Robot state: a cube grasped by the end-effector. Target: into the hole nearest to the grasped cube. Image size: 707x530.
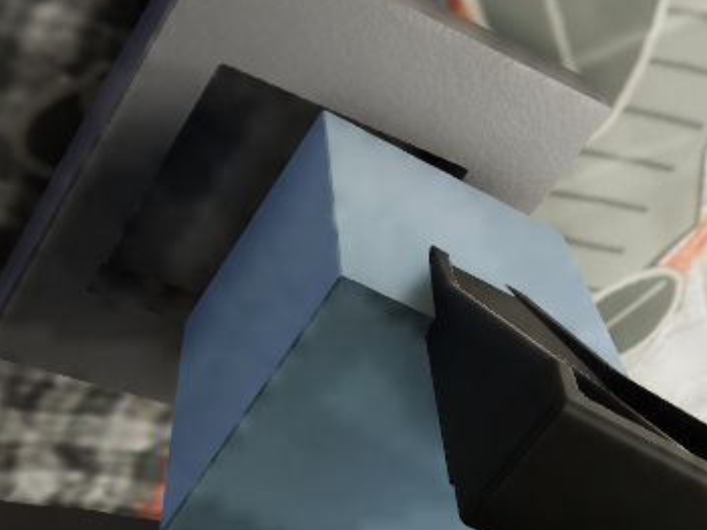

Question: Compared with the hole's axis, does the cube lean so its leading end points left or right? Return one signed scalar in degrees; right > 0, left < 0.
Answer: 7

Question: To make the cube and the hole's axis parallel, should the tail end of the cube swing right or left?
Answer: right

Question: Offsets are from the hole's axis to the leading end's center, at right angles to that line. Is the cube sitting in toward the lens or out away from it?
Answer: out

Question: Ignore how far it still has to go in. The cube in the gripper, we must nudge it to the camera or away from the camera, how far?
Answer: To the camera, 14 mm.

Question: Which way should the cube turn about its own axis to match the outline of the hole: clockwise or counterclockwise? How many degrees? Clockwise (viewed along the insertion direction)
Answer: 0°

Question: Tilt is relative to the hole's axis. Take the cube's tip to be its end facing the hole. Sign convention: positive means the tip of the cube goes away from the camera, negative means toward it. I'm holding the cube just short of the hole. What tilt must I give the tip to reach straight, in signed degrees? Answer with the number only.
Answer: -7

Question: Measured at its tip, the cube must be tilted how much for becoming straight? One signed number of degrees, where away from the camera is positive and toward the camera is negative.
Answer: -7°

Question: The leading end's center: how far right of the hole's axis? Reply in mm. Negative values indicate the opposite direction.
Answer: 16

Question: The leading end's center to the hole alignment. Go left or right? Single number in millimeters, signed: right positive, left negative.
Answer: -16

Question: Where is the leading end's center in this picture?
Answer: (372, 278)

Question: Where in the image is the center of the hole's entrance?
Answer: (280, 229)

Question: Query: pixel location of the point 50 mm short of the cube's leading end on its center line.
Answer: (397, 439)

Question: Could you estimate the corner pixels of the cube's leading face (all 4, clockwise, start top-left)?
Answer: (323, 107), (563, 232), (415, 423), (183, 323)

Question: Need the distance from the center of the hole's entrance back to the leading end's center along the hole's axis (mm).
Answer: 8 mm

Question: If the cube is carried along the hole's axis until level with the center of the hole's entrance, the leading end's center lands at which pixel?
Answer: (365, 256)

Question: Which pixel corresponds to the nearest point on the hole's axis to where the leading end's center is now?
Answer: (285, 250)
